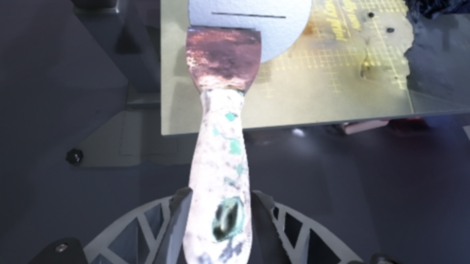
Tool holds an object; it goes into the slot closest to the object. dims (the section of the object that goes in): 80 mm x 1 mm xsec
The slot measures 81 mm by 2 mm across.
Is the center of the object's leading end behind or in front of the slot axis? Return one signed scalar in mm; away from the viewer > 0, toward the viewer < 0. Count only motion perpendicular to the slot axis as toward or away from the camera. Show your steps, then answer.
Leading end at [224, 29], slot at [249, 15]
Gap along the axis ≈ 7.3 mm
Pushed straight in, it lands at [224, 26]
Its miss has a component of 7.5 px away from the viewer
Scale that way ≈ 0.88 px/mm
Offset = 7.5 / 0.88 = 8.5 mm
So: 8.5
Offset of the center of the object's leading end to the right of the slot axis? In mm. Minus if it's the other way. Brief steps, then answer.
Leading end at [224, 29], slot at [249, 15]
Gap along the axis ≈ 7.3 mm
Pushed straight in, it lands at [224, 26]
Its miss has a component of 25.5 px to the left
Scale that way ≈ 0.91 px/mm
Offset = 25.5 / 0.91 = 28.0 mm
So: -28.0
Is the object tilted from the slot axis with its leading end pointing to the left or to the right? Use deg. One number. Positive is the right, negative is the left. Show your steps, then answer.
Leading end at [224, 29]
50 mm back along its center line: [223, 55]
If it were straight, that would be at [224, 54]
The difference has a component of 0.8 px to the left
At about 1.06 px/mm, that's 0.8 / 1.06 = 0.8 mm
Its rear end leans asin(0.8 / 50) = 1° that way, so its leading end points to the right
So: 1
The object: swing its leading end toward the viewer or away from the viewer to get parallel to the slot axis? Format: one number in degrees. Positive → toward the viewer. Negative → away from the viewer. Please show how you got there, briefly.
Leading end at [224, 29]
50 mm back along its center line: [223, 55]
If it were straight, that would be at [224, 54]
The difference has a component of 0.4 px away from the viewer
At about 0.92 px/mm, that's 0.4 / 0.92 = 0.4 mm
Its rear end leans asin(0.4 / 50) = 0° that way
So: 0
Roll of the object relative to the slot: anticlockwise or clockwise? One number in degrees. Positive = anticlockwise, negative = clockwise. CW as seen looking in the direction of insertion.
0
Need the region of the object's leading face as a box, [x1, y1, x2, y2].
[188, 26, 260, 31]
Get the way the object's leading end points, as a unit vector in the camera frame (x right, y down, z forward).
[0.02, -0.74, 0.67]
